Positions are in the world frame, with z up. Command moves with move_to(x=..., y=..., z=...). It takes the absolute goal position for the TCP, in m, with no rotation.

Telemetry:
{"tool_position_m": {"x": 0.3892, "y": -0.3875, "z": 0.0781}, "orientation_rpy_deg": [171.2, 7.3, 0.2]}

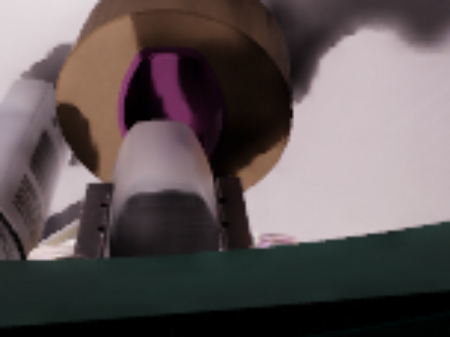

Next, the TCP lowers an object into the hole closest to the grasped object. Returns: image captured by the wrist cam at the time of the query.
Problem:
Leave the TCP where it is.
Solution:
move_to(x=0.3892, y=-0.3875, z=0.0781)
